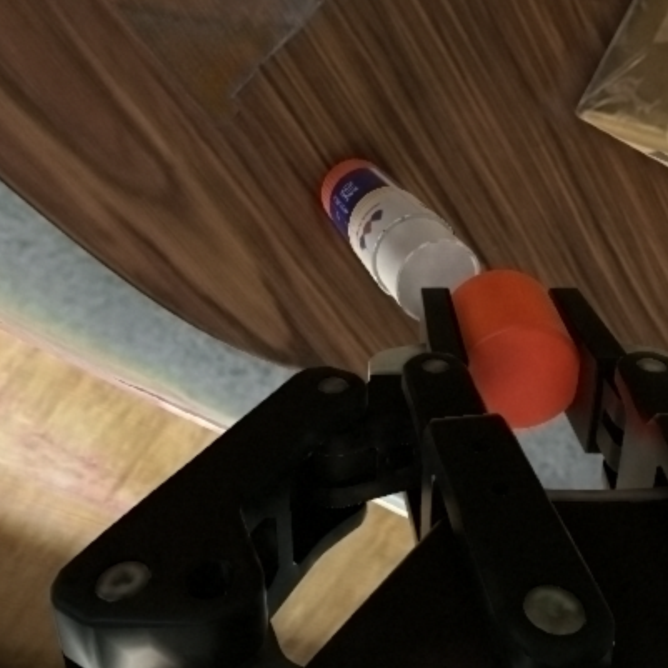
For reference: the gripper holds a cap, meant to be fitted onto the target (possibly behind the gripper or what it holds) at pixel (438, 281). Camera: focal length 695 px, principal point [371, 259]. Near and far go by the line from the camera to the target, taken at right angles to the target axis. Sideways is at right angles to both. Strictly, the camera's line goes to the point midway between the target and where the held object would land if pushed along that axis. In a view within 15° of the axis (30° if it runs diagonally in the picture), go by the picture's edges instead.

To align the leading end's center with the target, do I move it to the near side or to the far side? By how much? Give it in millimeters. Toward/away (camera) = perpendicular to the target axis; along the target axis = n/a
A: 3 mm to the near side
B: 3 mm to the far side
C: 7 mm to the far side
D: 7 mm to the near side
D
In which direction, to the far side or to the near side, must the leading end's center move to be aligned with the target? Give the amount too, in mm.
near side, 7 mm
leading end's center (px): [497, 319]
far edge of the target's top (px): [466, 309]
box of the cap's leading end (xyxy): [441, 269, 552, 366]
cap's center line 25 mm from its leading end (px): [520, 379]
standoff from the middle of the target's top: 20 mm
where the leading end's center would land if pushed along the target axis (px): [465, 288]
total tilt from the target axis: 14°
